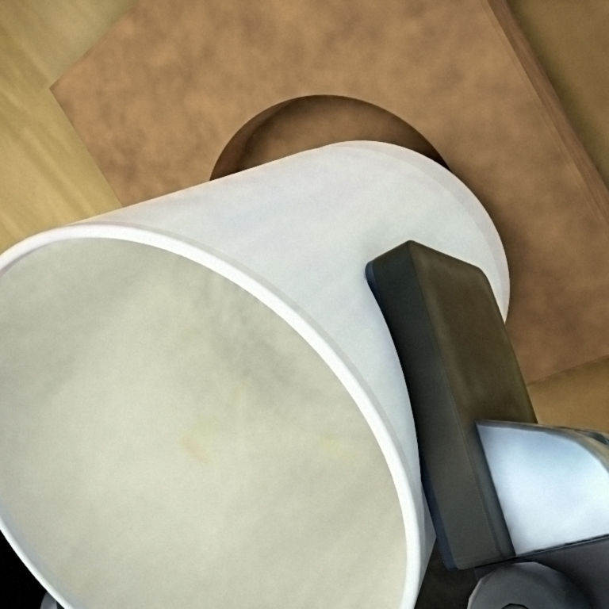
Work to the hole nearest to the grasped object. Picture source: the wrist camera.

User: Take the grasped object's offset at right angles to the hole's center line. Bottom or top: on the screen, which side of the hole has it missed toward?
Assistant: bottom
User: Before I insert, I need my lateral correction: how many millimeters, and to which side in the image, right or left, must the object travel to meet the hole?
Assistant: 11.7 mm, left
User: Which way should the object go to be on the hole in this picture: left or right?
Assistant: left
